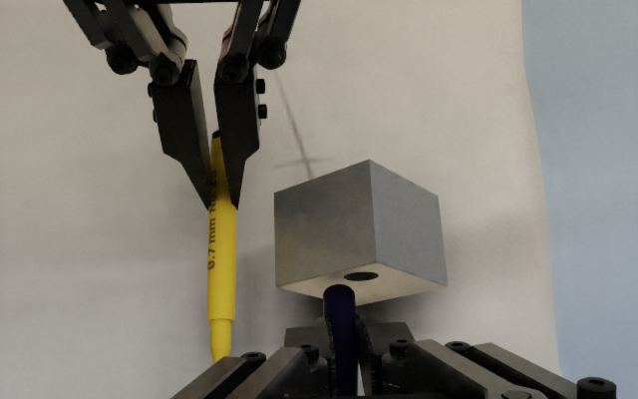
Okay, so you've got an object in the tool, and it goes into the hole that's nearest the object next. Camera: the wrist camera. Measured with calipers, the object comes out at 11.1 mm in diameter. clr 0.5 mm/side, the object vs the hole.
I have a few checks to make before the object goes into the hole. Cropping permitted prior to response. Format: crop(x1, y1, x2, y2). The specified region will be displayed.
crop(230, 199, 430, 399)
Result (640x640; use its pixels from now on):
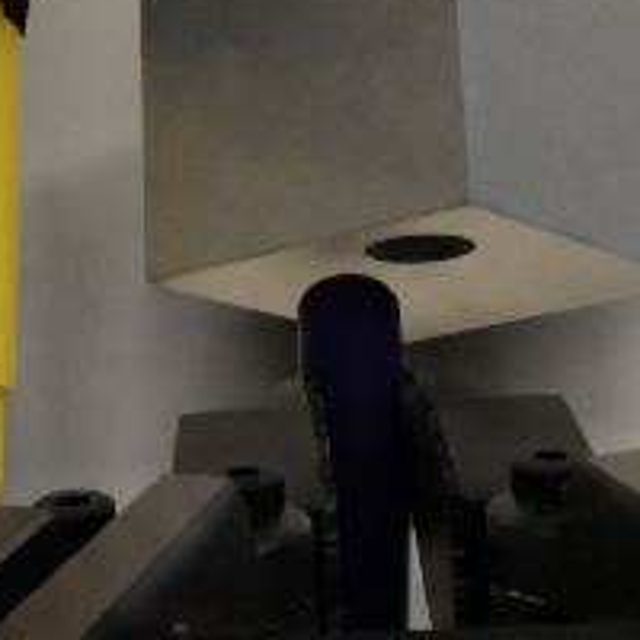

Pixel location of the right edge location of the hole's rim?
[476, 246]

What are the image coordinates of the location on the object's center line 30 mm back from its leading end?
[362, 545]

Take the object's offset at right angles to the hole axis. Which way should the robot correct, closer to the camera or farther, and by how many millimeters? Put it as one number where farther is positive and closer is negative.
-2 mm

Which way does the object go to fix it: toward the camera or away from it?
Toward the camera, 2 mm.

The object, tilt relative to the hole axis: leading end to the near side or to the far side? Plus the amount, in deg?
far side, 24.2°

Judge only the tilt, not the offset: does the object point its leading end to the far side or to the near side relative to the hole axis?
far side

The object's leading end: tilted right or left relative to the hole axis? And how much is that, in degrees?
left, 0.8°

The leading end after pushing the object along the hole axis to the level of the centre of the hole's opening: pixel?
[345, 259]

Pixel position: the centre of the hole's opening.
[420, 249]

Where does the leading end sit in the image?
[347, 302]

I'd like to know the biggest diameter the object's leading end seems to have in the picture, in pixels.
103 px

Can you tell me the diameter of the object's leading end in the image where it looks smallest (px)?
63 px

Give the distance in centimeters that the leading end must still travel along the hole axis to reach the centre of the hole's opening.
0.5 cm

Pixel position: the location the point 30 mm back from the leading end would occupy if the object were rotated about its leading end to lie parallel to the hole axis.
[362, 586]
